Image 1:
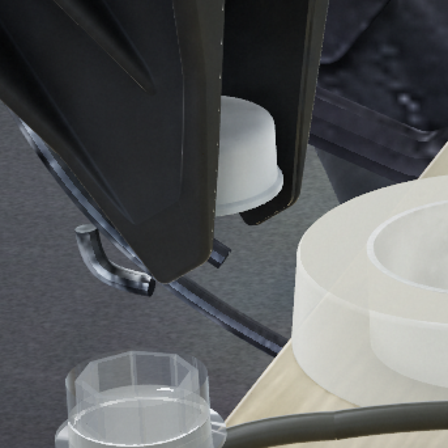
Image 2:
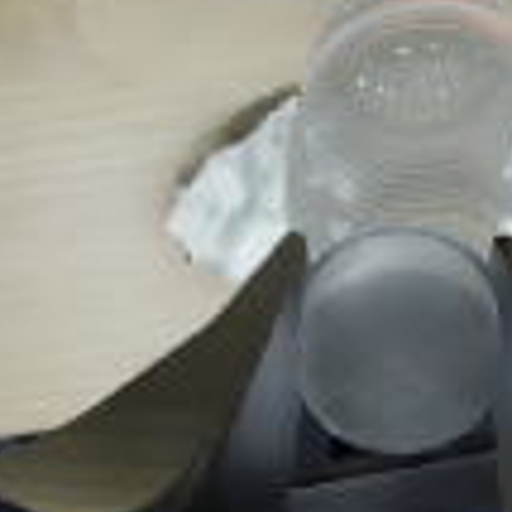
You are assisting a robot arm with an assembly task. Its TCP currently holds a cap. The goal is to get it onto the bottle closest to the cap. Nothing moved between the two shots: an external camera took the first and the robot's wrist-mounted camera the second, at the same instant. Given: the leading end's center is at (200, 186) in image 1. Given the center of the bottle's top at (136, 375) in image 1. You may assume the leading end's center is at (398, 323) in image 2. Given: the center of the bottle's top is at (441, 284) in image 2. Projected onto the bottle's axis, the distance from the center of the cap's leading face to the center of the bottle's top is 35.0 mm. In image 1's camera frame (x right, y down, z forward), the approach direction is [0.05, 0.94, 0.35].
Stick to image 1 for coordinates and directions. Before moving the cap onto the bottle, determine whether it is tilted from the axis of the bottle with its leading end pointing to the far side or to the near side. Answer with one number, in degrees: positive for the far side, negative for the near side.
1
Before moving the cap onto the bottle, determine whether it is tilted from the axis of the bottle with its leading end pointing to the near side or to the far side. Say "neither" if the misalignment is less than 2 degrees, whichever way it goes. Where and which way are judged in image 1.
neither
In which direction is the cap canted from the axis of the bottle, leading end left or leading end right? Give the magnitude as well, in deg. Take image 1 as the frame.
Left, 1 degree
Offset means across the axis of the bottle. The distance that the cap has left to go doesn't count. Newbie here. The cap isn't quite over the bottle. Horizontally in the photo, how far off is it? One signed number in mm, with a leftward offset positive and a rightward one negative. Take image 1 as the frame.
-13.2 mm
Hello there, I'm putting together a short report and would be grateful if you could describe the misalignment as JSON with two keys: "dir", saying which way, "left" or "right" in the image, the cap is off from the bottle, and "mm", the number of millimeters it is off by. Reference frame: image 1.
{"dir": "right", "mm": 13.2}
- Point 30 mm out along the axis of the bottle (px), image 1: (125, 217)
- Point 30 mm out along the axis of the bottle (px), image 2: (449, 375)
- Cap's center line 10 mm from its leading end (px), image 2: (399, 359)
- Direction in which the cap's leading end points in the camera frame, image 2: [0.07, -0.37, 0.93]
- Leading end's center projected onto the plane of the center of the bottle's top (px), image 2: (397, 223)
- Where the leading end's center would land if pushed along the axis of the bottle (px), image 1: (211, 370)
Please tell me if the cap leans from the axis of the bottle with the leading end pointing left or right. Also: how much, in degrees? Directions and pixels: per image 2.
0 degrees
